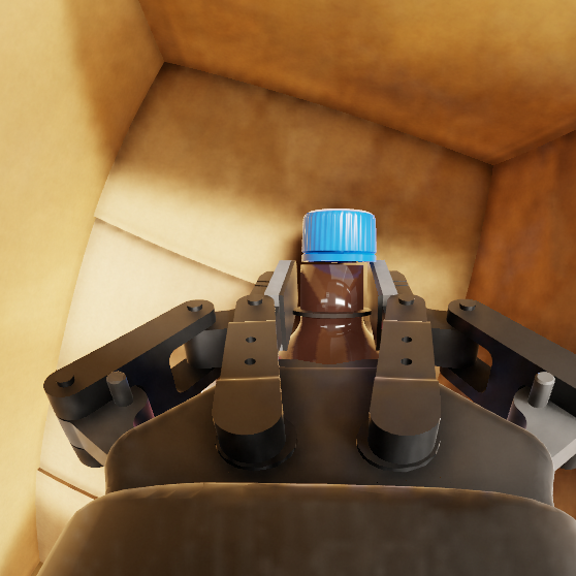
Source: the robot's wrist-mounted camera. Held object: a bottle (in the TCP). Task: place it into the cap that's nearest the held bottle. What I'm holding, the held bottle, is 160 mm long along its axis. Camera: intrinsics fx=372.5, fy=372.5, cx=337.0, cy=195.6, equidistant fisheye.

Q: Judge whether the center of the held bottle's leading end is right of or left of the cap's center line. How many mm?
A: 3 mm left
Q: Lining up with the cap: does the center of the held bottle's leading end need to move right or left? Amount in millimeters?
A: 3 mm right
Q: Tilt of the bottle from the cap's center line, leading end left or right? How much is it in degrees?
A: 0°
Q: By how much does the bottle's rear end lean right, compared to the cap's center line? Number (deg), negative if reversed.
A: 0
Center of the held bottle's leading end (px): [332, 265]
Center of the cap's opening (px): [338, 261]
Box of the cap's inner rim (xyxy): [307, 260, 371, 262]
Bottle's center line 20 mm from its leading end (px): [331, 314]
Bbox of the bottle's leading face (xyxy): [300, 264, 363, 265]
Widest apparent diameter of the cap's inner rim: 64 px
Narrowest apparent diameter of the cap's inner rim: 2 px
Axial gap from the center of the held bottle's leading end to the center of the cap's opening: 1 mm
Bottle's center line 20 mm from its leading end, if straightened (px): [331, 314]
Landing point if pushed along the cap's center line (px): [332, 261]
